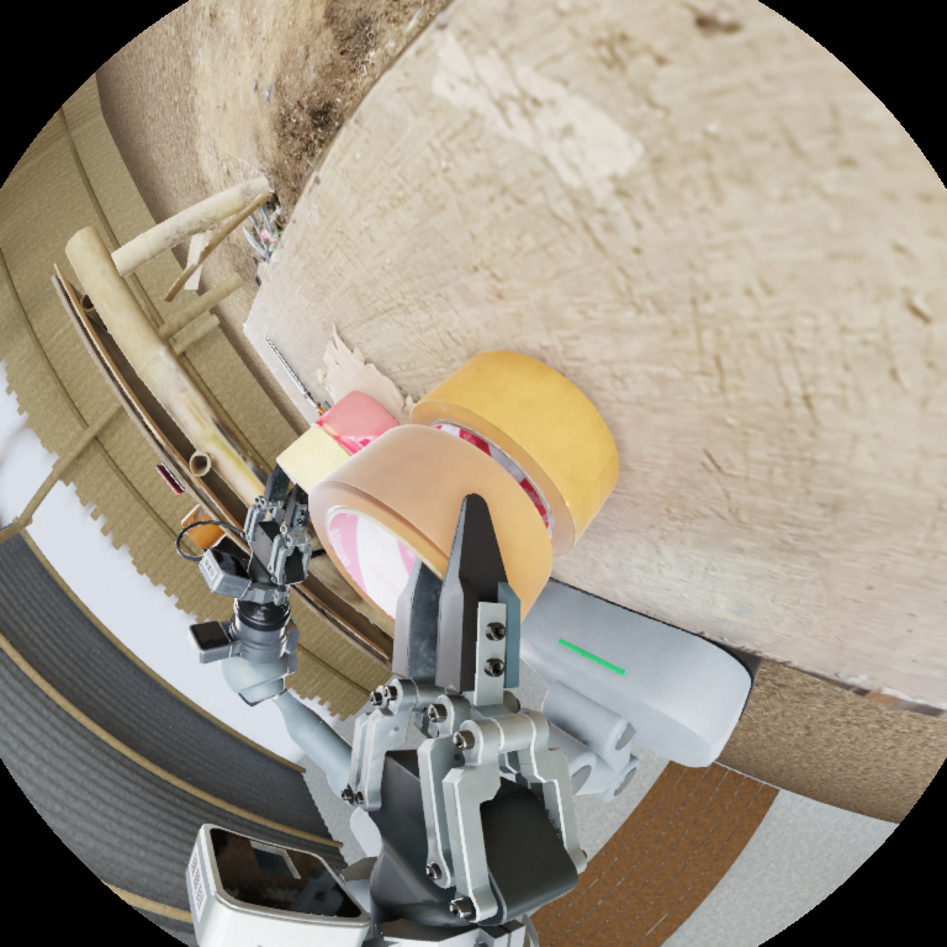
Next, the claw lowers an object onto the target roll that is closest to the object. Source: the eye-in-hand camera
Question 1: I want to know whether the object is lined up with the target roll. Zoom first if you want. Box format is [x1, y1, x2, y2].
[330, 280, 700, 650]
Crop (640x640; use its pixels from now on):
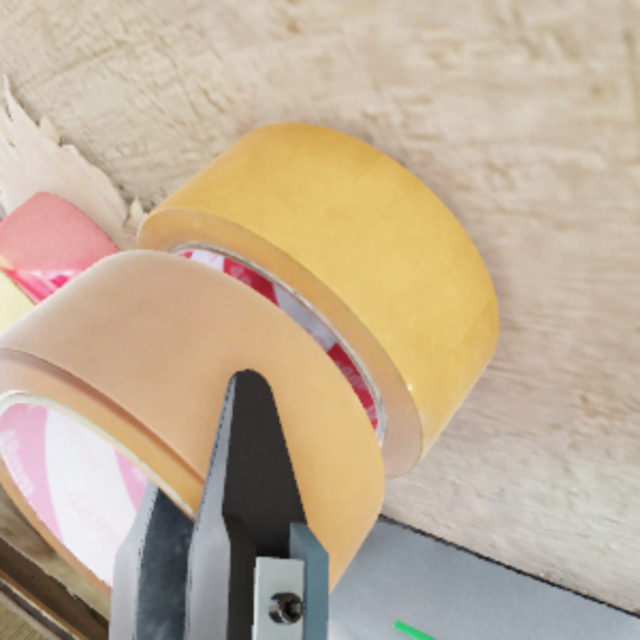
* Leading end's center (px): (210, 419)
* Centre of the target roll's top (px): (266, 357)
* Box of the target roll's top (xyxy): [136, 209, 423, 480]
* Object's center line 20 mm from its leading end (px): (165, 467)
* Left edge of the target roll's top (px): (134, 235)
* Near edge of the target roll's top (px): (329, 289)
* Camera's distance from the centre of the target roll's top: 18.7 cm
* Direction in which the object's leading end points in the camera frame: [0.54, -0.54, 0.64]
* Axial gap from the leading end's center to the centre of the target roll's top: 24.2 mm
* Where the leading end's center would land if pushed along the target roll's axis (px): (266, 359)
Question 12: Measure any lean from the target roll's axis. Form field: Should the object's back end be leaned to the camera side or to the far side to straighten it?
The back end should be leaned 17° to the far side.
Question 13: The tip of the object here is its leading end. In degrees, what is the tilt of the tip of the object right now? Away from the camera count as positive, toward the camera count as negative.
+17°
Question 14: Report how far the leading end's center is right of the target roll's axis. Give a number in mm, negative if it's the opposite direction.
0.3
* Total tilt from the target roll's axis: 17 degrees
